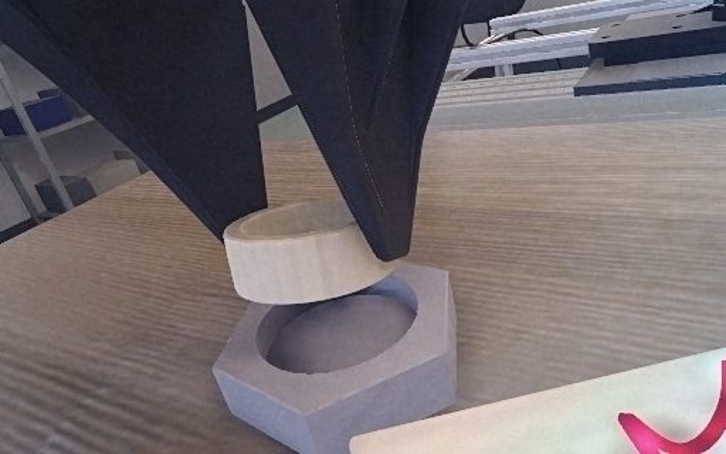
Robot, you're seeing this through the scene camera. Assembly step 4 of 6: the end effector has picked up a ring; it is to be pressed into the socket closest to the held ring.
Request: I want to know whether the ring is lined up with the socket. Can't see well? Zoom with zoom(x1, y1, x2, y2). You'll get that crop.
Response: zoom(120, 124, 450, 454)
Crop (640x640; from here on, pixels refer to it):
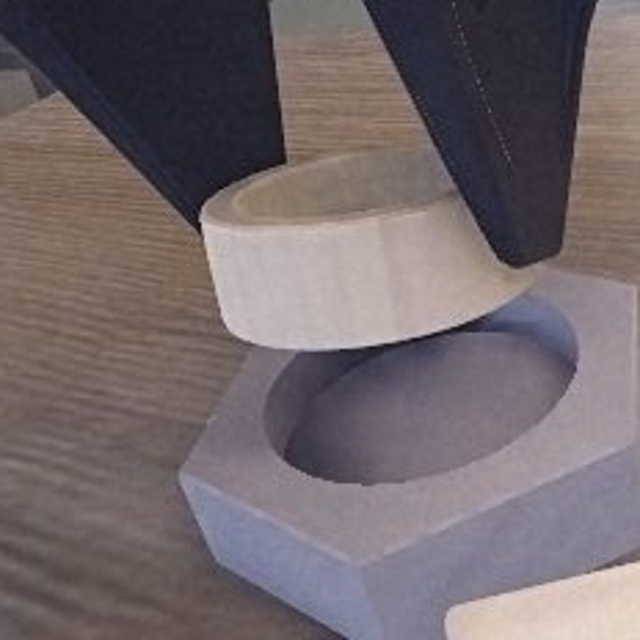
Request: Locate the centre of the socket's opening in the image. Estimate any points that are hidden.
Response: [419, 372]
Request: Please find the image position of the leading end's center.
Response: [383, 283]
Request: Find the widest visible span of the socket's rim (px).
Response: 326 px
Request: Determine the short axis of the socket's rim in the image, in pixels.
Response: 180 px
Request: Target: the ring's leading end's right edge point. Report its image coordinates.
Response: [537, 252]
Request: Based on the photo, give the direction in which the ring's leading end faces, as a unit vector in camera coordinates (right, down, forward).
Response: [0.15, 0.95, 0.26]
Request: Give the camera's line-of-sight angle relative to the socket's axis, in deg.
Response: 56.6 deg
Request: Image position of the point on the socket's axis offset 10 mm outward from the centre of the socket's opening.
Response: [401, 313]
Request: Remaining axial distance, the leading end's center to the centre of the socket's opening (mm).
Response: 16.4 mm
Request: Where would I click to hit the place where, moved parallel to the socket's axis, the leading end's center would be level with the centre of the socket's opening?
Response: [414, 382]
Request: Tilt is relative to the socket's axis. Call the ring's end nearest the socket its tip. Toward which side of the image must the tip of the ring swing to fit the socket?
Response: Right
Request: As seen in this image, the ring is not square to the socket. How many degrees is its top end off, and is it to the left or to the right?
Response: 6.3 degrees, to the right
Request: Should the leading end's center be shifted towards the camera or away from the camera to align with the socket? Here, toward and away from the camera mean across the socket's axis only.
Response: Away
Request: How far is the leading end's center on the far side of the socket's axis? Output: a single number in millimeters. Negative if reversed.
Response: -2.0
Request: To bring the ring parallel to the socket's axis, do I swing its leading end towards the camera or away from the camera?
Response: Away
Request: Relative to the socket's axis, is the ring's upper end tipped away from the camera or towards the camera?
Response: Away
